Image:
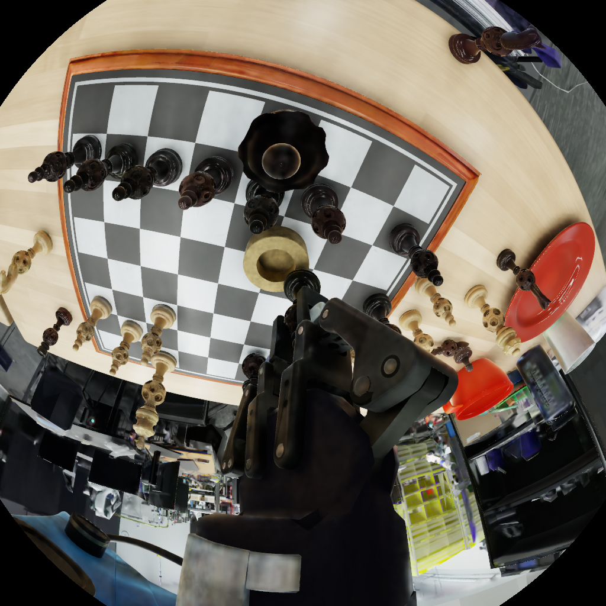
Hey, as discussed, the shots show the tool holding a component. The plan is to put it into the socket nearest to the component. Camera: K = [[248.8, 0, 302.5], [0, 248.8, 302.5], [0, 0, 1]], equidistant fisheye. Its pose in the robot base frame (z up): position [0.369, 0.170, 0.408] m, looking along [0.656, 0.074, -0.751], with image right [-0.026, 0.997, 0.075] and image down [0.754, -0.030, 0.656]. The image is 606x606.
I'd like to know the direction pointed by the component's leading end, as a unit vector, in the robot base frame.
[0.11, 0.09, -0.99]

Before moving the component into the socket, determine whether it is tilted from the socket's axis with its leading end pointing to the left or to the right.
right

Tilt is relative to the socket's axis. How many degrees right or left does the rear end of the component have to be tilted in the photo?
5° right.

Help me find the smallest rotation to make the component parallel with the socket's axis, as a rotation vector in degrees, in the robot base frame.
[-5, 7, 0]

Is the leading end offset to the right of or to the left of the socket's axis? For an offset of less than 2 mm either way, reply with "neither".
right

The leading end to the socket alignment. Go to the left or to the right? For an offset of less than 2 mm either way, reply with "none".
left

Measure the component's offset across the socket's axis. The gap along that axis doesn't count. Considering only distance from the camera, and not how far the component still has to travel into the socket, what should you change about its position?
Move it closer to the camera

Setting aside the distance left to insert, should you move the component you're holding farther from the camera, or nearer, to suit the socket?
Nearer

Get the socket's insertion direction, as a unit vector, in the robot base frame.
[0.00, 0.00, -1.00]

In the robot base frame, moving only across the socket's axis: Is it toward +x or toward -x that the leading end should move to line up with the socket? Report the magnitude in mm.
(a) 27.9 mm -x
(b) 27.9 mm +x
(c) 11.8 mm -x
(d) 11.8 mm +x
c

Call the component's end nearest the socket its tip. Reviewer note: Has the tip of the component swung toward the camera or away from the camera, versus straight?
The tip has swung 7° away from the camera.

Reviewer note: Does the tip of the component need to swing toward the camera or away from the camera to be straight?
The tip needs to swing 7° toward the camera.

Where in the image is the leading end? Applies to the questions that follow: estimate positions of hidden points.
[302, 284]

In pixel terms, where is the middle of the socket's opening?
[276, 266]

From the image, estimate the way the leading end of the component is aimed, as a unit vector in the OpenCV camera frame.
[0.02, -0.57, 0.82]

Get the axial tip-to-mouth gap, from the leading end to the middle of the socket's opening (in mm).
9.0

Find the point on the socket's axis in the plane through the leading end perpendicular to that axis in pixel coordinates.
[275, 272]

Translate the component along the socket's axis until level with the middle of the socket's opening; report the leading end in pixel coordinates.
[301, 278]
